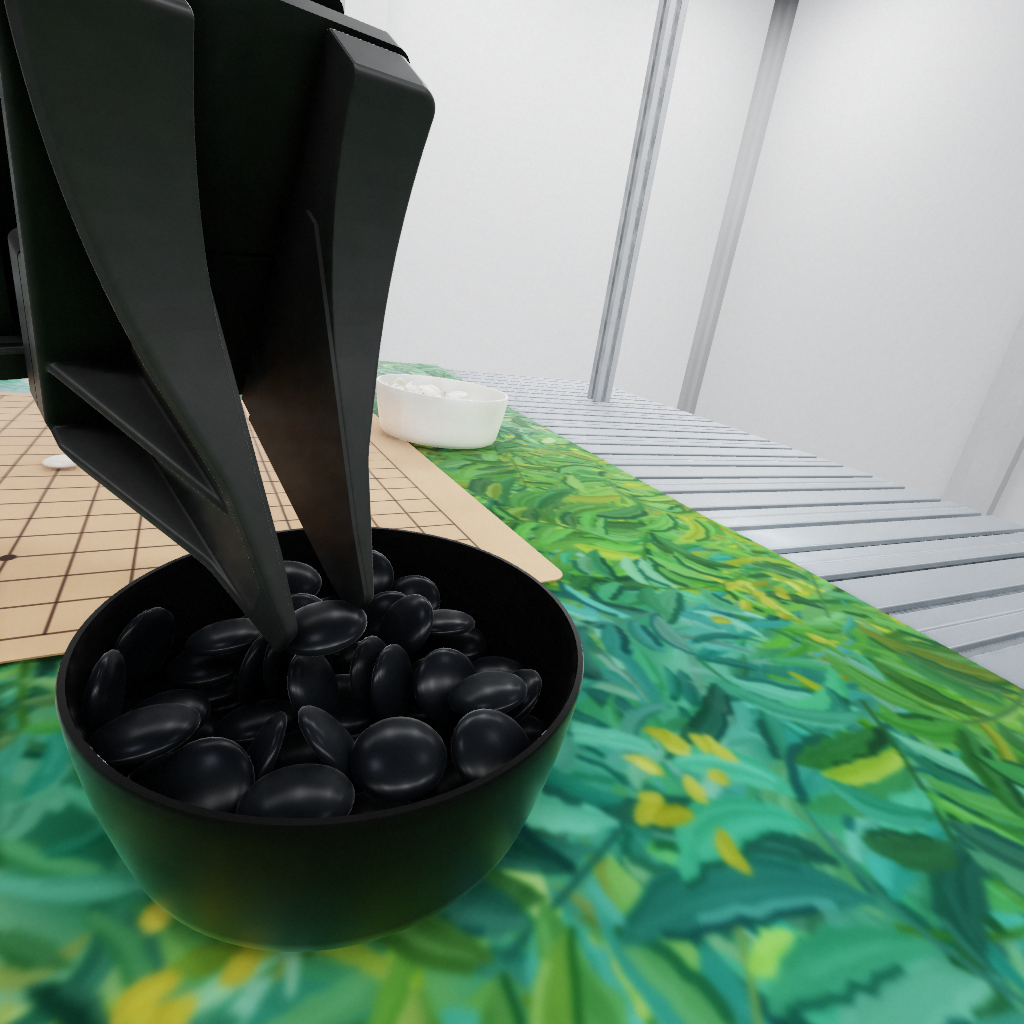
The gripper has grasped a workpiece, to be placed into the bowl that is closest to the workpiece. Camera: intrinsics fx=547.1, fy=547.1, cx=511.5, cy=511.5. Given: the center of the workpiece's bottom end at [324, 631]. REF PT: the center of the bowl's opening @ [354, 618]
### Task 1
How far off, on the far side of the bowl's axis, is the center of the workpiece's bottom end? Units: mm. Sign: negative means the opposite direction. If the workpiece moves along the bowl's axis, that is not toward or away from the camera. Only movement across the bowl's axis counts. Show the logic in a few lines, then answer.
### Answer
Bottom at [324, 631], bowl at [354, 618]
Gap along the axis ≈ 3.0 mm
Pushed straight in, it lands at [323, 641]
Its miss has a component of 21.6 px nearer to the camera
Scale that way ≈ 2.11 px/mm
Offset = 21.6 / 2.11 = 10.2 mm
=> -10.2

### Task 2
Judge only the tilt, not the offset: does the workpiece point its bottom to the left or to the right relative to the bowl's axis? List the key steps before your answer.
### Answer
Bottom at [324, 631]
10 mm back along its center line: [318, 598]
If it were straight, that would be at [324, 597]
The difference has a component of 6.3 px to the left
At about 4.23 px/mm, that's 6.3 / 4.23 = 1.5 mm
Its upper end leans asin(1.5 / 10) = 9° that way, so its bottom points to the right
=> right

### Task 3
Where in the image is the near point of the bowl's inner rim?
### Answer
[357, 813]

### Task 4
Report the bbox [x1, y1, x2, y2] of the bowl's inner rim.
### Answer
[65, 527, 576, 817]

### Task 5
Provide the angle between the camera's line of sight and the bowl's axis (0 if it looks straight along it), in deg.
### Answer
57

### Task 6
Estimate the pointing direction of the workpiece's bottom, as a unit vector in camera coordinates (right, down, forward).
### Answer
[0.00, 0.90, 0.43]

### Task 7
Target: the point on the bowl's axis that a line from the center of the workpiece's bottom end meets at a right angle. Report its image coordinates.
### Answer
[354, 609]
